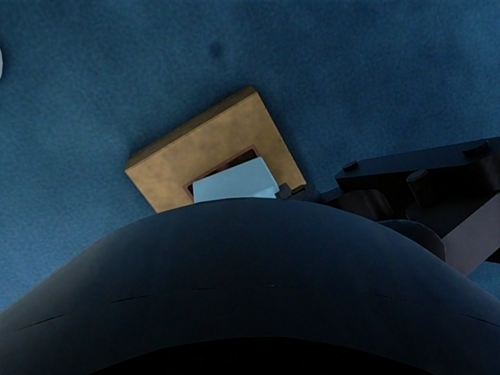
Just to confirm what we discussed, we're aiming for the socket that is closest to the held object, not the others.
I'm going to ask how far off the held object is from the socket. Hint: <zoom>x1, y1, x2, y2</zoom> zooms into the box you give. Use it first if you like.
<zoom>170, 100, 370, 300</zoom>
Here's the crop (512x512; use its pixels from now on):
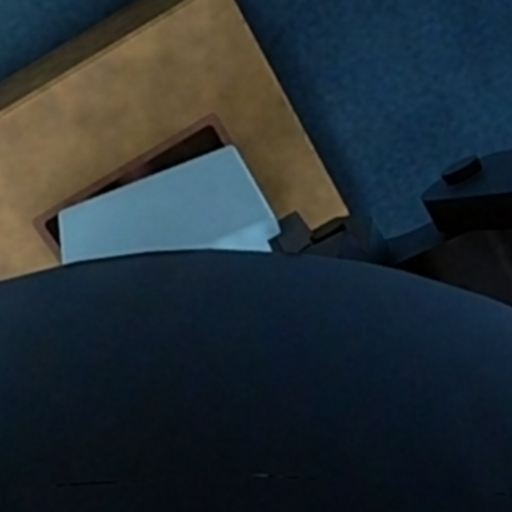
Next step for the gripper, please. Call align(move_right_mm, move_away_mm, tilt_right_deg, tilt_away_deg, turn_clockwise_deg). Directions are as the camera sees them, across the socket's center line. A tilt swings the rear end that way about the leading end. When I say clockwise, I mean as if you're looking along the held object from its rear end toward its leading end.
align(0.1, 0.1, 1, 1, -10)
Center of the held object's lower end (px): (176, 255)
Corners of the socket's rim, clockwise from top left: (42, 223), (211, 122), (297, 270), (140, 361)
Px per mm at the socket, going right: 5.0
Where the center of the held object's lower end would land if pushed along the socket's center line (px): (173, 247)
